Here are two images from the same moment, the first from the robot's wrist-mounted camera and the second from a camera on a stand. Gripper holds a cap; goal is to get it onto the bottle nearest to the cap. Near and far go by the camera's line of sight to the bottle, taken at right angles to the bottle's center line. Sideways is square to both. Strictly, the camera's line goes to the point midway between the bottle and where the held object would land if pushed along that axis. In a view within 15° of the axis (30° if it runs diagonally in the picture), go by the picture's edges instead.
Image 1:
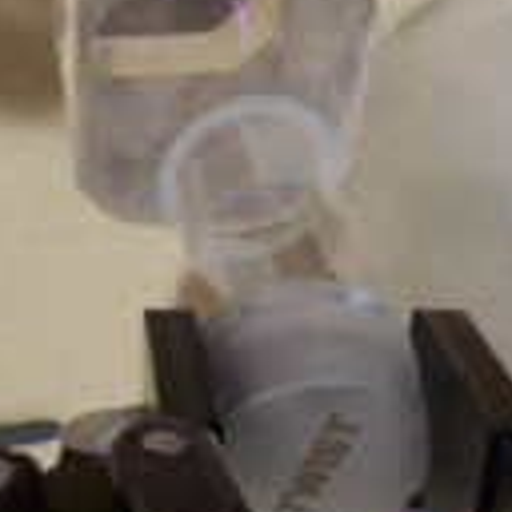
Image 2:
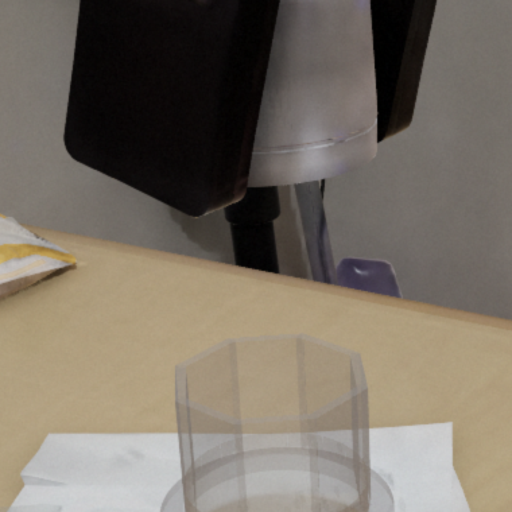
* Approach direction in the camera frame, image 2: [0.04, 0.89, 0.46]
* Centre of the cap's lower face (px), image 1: (297, 365)
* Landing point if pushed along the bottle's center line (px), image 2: (262, 366)
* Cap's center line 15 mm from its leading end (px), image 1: (311, 435)
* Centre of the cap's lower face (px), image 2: (249, 152)
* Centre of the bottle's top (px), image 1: (271, 241)
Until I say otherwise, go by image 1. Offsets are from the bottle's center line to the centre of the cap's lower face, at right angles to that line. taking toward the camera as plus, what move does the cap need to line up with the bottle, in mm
+1.6 mm
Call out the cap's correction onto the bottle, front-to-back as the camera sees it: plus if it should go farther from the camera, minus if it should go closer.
-1.6 mm
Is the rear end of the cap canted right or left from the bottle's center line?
Left
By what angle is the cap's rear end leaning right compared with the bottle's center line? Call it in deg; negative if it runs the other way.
-5
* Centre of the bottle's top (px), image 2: (269, 376)
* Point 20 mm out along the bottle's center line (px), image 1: (297, 311)
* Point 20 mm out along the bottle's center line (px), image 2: (261, 235)
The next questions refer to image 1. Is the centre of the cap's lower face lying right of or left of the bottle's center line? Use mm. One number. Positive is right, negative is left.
-2.6
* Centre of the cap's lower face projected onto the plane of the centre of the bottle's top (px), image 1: (259, 254)
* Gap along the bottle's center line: 30.0 mm
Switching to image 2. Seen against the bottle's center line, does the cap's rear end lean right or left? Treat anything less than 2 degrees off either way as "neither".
neither
